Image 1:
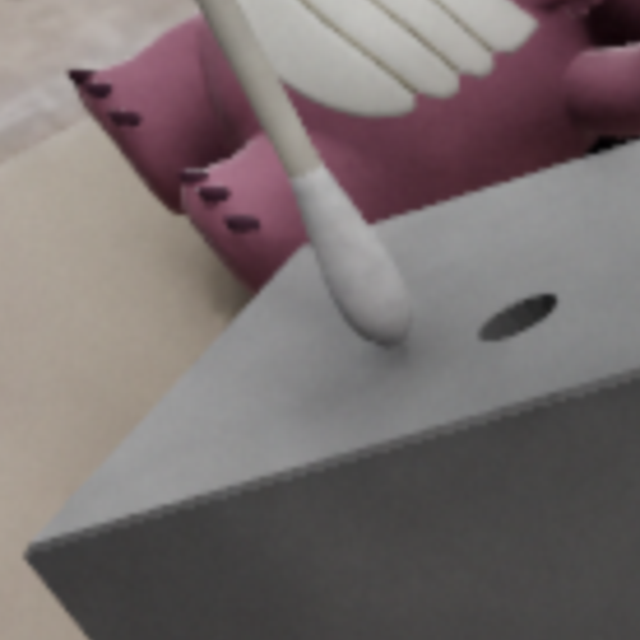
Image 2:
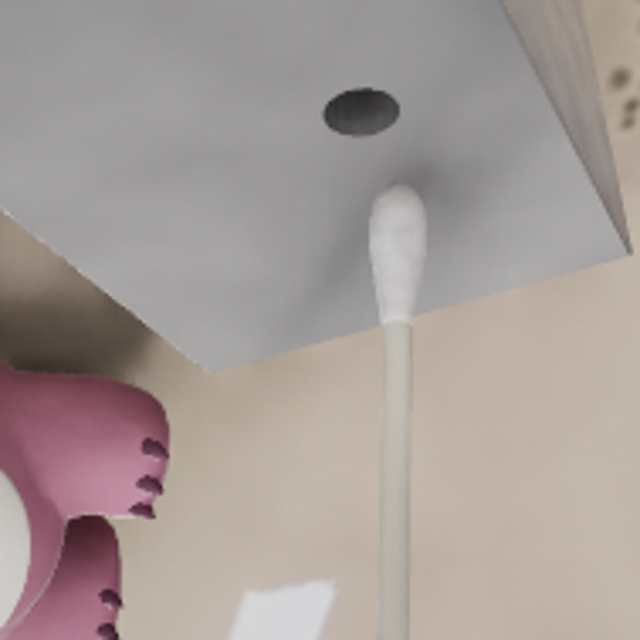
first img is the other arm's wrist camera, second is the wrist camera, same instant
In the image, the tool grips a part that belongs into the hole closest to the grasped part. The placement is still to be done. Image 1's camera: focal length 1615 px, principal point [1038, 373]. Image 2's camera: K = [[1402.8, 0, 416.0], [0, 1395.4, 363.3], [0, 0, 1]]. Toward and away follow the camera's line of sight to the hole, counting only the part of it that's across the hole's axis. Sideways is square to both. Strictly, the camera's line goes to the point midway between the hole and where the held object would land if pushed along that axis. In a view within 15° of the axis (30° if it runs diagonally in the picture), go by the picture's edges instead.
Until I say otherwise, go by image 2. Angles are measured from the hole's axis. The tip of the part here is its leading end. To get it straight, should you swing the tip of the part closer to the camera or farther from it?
farther
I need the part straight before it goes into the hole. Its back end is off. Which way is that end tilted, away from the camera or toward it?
Away from the camera.
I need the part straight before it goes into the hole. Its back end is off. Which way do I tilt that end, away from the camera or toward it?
Toward the camera.
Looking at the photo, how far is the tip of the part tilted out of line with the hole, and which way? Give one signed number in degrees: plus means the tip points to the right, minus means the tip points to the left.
6.1°
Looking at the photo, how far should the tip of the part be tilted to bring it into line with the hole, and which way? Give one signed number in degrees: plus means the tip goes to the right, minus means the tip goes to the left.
-6.1°
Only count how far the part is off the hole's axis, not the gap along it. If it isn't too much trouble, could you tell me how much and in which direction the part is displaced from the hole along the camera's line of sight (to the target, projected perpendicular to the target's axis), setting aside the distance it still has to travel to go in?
10 mm away from the camera
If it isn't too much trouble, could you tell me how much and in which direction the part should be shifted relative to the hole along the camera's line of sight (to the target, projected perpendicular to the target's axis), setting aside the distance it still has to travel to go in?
10 mm toward the camera
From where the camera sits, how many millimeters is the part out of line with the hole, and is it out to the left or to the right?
2 mm, to the right
